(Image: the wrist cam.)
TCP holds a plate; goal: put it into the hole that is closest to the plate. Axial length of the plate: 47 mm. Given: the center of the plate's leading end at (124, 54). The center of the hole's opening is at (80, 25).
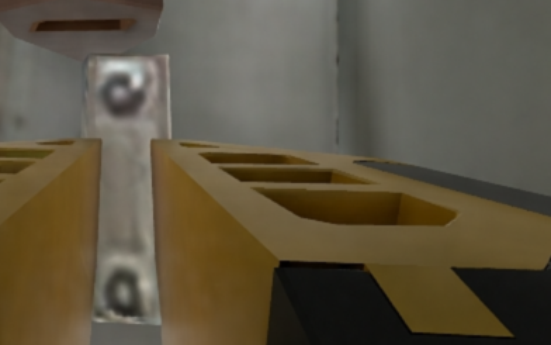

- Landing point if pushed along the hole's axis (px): (123, 29)
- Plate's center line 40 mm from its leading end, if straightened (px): (126, 282)

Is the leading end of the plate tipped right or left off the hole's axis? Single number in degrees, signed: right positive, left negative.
0

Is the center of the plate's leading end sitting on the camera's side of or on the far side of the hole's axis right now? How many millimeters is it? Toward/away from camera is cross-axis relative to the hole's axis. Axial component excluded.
Far side, 2.7 mm
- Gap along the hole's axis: 5.0 mm
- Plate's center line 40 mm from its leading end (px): (126, 284)

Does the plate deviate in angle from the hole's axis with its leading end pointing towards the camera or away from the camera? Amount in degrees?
Away, 1°
